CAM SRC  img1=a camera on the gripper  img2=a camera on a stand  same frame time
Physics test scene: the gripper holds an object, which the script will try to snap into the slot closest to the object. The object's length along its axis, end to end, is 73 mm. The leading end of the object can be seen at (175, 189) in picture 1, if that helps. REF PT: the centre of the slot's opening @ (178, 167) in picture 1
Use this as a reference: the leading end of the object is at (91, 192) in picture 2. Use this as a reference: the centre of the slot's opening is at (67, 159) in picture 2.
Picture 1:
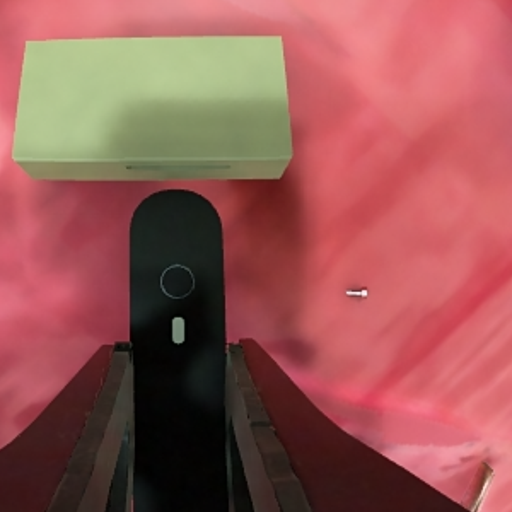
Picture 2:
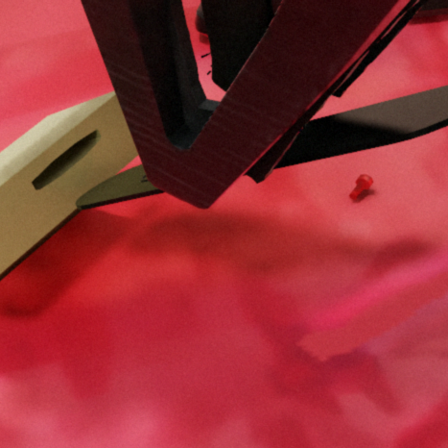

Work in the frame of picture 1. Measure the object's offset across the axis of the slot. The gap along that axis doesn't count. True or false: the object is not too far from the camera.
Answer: False
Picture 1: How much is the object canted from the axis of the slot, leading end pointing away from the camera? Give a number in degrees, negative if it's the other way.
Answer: -1
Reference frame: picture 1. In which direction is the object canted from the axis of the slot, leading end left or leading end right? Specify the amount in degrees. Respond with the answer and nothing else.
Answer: 1° left
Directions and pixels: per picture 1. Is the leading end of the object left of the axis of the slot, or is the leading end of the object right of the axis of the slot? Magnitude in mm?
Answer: 0.6 mm left
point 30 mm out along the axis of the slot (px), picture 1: (178, 336)
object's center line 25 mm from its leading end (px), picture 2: (191, 168)
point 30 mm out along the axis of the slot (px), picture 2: (184, 124)
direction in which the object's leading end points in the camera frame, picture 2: [-0.59, -0.01, 0.81]
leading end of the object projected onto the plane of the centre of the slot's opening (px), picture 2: (83, 193)
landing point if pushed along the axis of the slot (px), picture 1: (175, 178)
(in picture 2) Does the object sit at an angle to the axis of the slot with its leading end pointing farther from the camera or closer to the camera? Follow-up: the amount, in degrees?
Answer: 1° closer
